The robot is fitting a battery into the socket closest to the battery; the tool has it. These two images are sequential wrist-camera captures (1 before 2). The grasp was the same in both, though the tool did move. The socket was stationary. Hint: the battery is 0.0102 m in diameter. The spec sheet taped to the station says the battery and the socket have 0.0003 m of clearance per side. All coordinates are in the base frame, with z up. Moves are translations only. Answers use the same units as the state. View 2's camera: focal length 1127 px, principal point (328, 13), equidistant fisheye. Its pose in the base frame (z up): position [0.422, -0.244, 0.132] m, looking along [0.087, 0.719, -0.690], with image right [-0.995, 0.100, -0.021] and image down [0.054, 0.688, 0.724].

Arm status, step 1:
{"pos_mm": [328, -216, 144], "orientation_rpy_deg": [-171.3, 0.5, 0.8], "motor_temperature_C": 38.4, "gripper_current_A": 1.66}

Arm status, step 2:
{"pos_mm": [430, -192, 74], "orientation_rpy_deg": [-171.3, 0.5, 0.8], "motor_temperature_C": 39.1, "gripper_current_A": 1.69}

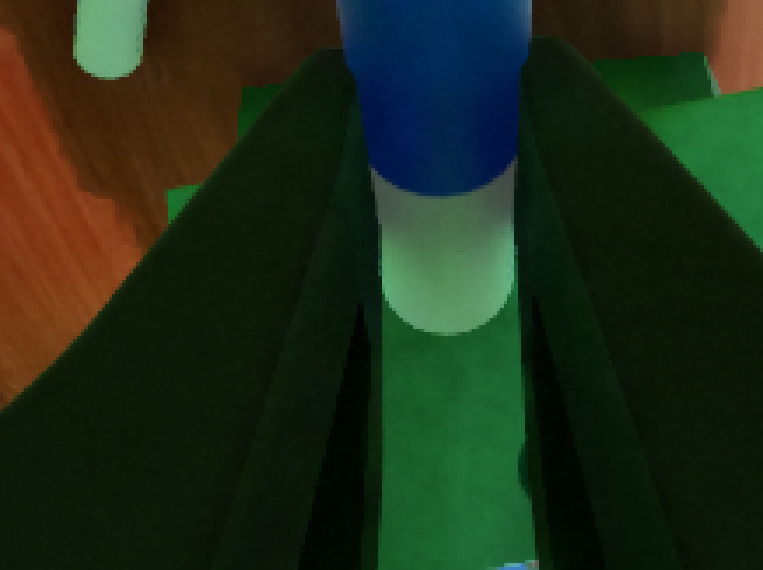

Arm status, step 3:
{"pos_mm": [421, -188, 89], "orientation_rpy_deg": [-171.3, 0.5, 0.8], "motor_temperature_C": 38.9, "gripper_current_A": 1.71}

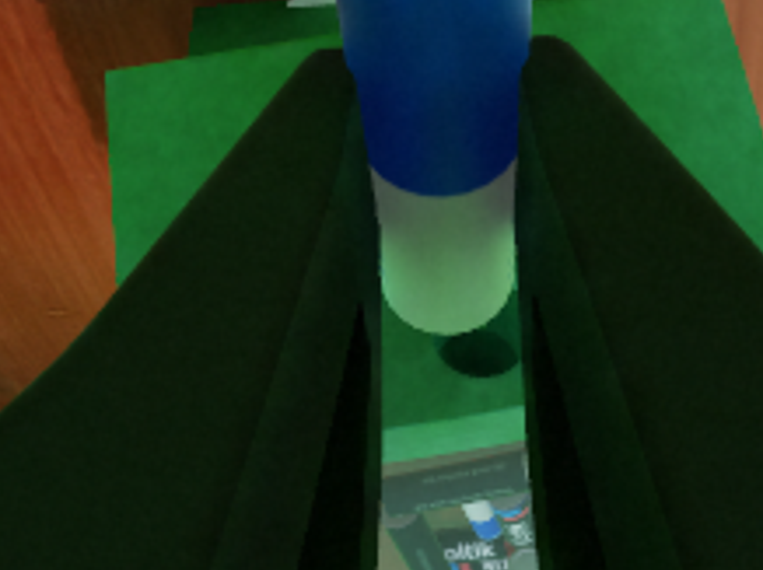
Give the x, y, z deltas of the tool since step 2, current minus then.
[-9, 4, 15]
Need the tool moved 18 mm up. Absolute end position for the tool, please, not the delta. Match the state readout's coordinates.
[421, -188, 107]
